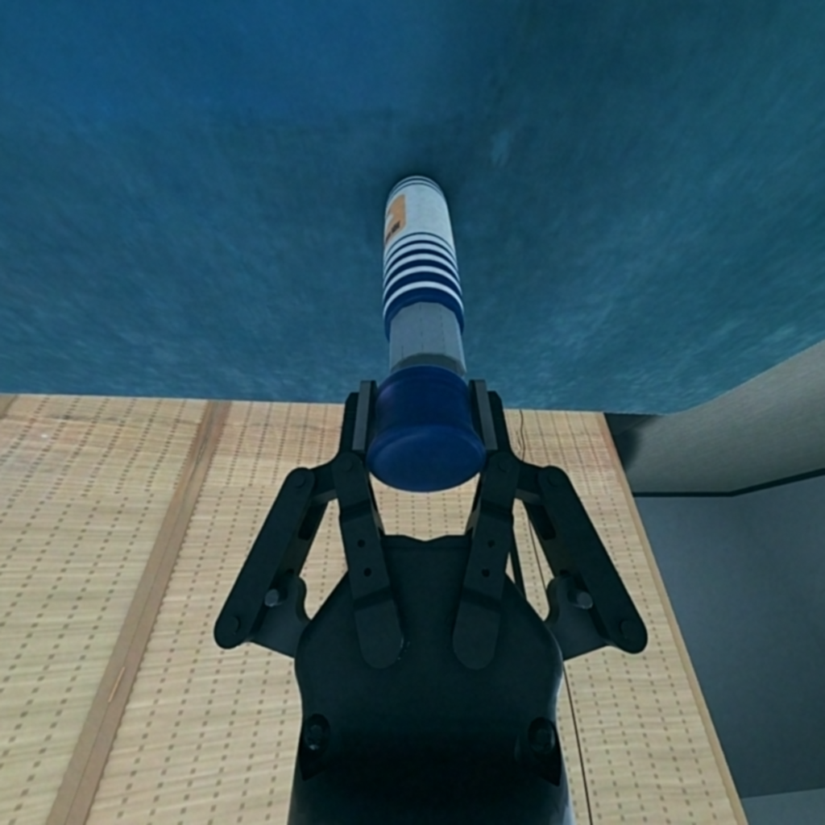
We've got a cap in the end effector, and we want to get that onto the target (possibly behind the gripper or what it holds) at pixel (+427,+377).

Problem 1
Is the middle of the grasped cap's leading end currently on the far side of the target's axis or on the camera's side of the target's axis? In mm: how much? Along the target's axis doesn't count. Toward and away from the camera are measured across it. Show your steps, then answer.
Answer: Leading end at [422, 401], target at [427, 377]
Gap along the axis ≈ 15.4 mm
Pushed straight on, it lands at [421, 376]
Its miss has a component of 1.3 px towards the camera
Scale that way ≈ 1.14 px/mm
Offset = 1.3 / 1.14 = 1.1 mm
=> Camera's side, 1.1 mm

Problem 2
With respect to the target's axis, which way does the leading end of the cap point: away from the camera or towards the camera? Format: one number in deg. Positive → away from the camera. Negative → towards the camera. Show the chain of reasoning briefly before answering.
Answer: If it were straight, the cap would be seen about 58° from end-on
It's seen about 47° from end-on
Its back end leans 58 - 47 = 11° towards the camera, so its leading end points away from the camera
=> +11

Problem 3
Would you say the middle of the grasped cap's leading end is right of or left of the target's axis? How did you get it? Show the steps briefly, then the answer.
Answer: Leading end at [422, 401], target at [427, 377]
Gap along the axis ≈ 15.4 mm
Pushed straight on, it lands at [421, 376]
Its miss has a component of 6.2 px left
Scale that way ≈ 1.9 px/mm
Offset = 6.2 / 1.9 = 3.3 mm
=> Left
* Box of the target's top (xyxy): [389, 351, 466, 398]
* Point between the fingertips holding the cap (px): [422, 396]
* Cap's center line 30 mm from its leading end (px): [425, 452]
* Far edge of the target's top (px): [428, 398]
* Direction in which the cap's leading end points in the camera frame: [-0.02, -0.75, 0.66]
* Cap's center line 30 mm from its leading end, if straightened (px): [425, 458]
